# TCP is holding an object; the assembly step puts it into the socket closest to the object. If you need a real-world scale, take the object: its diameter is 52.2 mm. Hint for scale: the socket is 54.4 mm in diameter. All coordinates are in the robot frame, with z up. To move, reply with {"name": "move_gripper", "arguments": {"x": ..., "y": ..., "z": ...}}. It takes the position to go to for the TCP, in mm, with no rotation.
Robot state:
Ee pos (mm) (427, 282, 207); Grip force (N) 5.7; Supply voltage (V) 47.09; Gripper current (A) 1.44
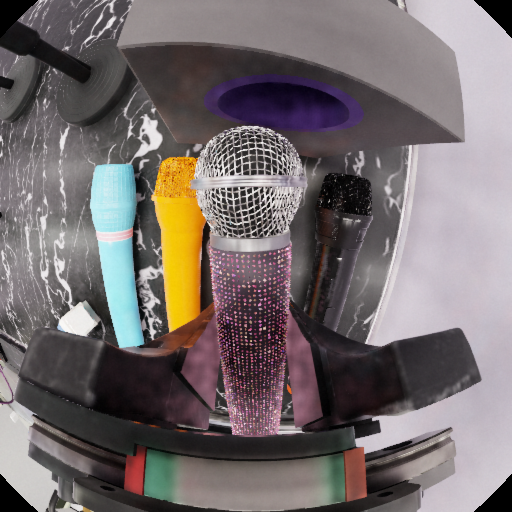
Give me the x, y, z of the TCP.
(427, 282, 207)
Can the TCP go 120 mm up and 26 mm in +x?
{"name": "move_gripper", "arguments": {"x": 453, "y": 282, "z": 327}}
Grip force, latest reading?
5.7 N
